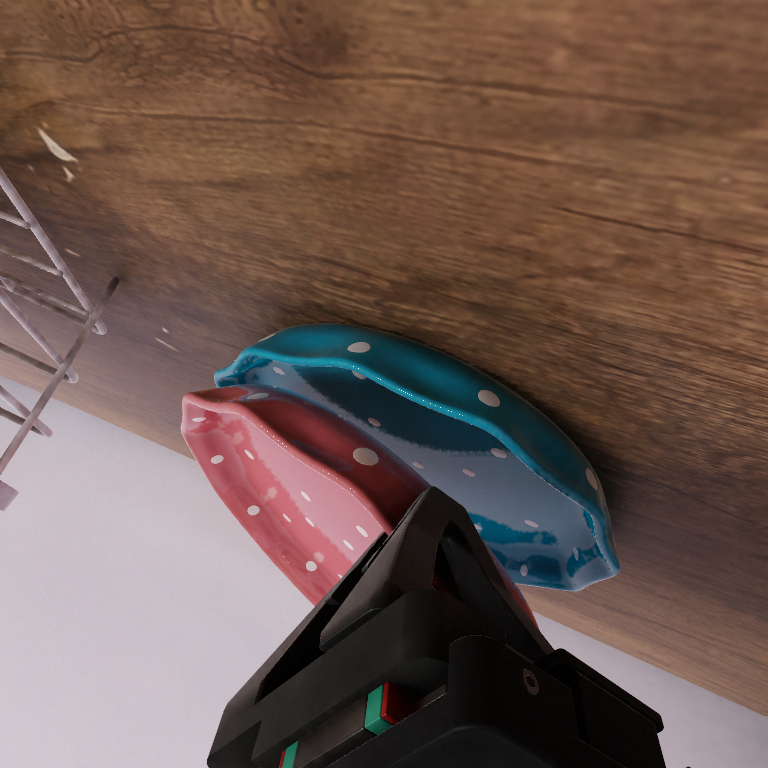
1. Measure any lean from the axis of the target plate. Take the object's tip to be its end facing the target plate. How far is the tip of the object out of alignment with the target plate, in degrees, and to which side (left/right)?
14 degrees, right

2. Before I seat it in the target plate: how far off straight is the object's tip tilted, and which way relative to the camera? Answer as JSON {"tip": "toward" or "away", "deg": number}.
{"tip": "away", "deg": 5}

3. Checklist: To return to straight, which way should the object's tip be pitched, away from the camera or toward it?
The tip should be pitched 5° toward the camera.
